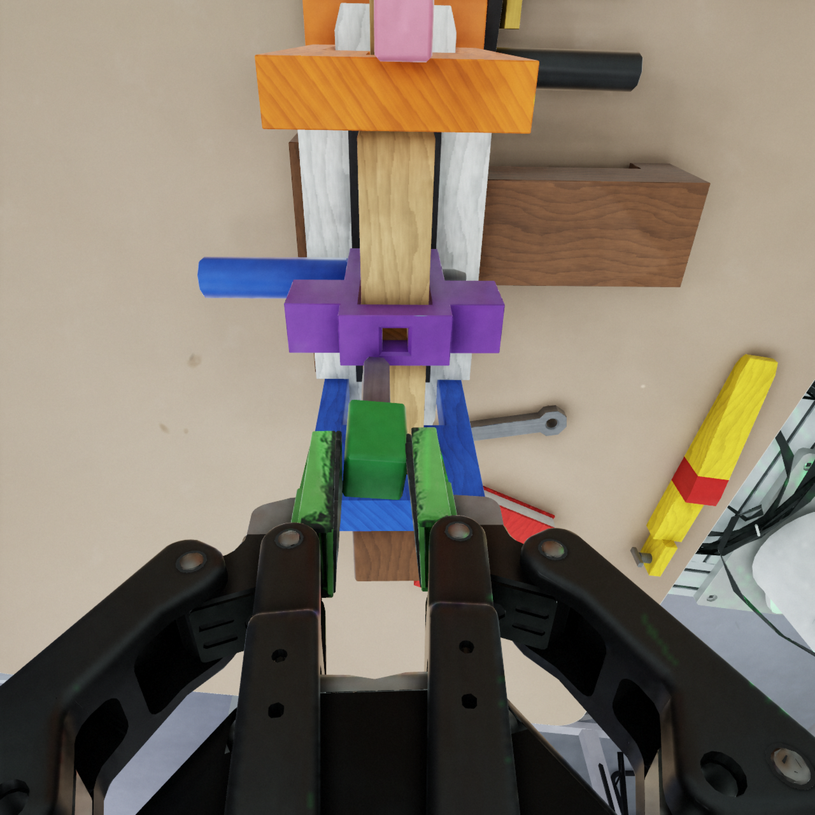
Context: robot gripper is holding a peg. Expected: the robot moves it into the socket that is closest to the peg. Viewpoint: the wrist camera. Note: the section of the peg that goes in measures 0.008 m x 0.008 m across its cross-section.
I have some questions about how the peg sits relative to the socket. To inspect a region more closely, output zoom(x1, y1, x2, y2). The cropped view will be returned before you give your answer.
zoom(310, 290, 450, 430)
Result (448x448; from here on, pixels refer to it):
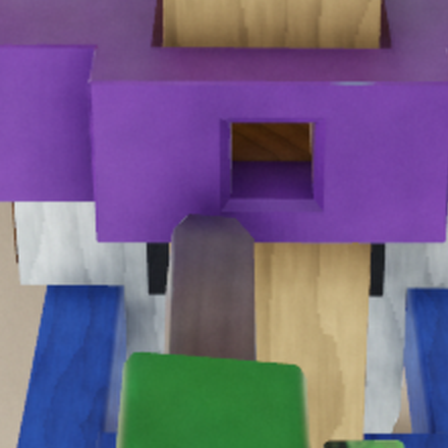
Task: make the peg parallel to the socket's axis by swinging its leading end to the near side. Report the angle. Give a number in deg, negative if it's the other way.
-7
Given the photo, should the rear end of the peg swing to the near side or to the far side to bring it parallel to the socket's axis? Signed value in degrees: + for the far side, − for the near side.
-7
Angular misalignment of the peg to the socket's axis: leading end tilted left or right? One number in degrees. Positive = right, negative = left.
-1
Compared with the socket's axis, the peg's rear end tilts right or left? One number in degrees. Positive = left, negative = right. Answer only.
-1
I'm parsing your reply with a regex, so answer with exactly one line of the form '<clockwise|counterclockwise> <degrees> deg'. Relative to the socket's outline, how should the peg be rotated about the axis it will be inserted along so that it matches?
counterclockwise 7 deg
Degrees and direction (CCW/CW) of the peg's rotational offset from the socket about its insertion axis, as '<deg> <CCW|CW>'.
7 CW
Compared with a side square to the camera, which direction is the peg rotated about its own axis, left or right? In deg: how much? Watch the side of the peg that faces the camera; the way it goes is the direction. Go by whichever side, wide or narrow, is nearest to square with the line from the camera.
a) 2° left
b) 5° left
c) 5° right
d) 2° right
c
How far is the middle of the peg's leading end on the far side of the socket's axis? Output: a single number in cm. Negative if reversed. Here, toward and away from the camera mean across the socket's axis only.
0.7
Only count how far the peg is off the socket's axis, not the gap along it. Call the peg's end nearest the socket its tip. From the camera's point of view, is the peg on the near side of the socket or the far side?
The far side.
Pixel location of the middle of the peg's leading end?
[209, 235]
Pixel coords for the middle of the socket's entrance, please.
[272, 165]
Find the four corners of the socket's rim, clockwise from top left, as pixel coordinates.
[225, 122], [319, 123], [317, 206], [225, 206]
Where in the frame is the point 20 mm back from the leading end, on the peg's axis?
[208, 359]
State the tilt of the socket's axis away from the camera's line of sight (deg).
27
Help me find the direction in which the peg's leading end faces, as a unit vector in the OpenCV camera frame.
[-0.04, -0.64, 0.77]
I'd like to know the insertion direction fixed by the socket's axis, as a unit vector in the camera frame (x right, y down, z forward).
[-0.03, -0.55, 0.84]
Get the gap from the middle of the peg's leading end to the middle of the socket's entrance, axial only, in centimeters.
0.2
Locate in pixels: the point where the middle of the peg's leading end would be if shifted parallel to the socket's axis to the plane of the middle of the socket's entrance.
[210, 226]
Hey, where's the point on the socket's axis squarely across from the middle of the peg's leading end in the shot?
[272, 173]
